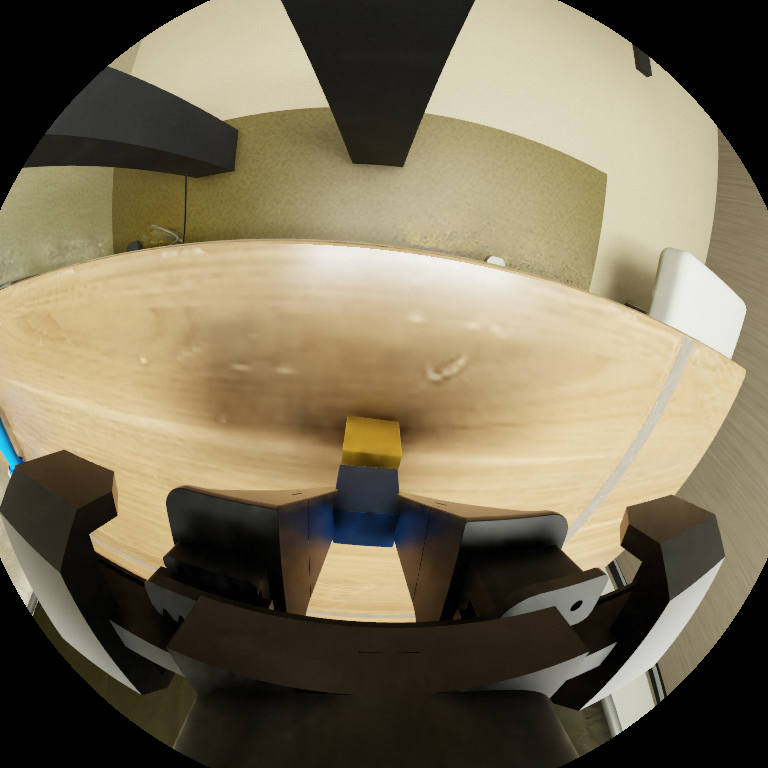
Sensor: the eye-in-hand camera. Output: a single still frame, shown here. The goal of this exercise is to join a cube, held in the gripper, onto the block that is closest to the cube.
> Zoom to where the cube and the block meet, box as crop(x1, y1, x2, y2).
crop(290, 420, 420, 550)
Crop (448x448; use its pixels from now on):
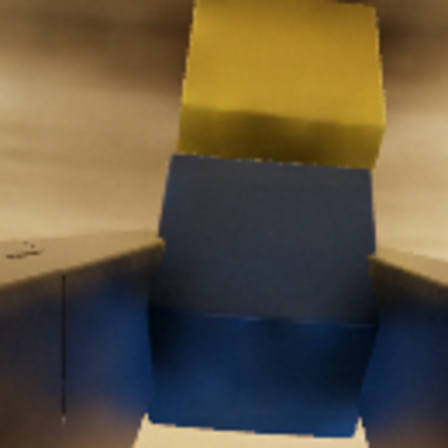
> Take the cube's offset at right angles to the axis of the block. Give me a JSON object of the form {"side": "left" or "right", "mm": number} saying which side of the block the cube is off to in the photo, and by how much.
{"side": "left", "mm": 0.8}
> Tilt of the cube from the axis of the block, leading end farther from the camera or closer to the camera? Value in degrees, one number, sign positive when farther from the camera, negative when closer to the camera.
4
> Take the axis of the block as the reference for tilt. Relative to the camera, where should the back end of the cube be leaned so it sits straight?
Away from the camera
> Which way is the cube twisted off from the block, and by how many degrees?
Counterclockwise, 3°
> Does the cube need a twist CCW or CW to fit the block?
It needs a 3° twist CW.
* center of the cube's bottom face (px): (264, 225)
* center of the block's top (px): (271, 186)
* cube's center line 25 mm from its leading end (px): (257, 375)
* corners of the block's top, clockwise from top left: (180, 102), (389, 126), (351, 255), (166, 236)
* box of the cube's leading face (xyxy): [167, 149, 372, 289]
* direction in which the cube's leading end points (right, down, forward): [-0.01, -0.43, 0.90]
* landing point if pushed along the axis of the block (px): (266, 184)
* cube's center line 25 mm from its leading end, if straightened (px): (259, 383)
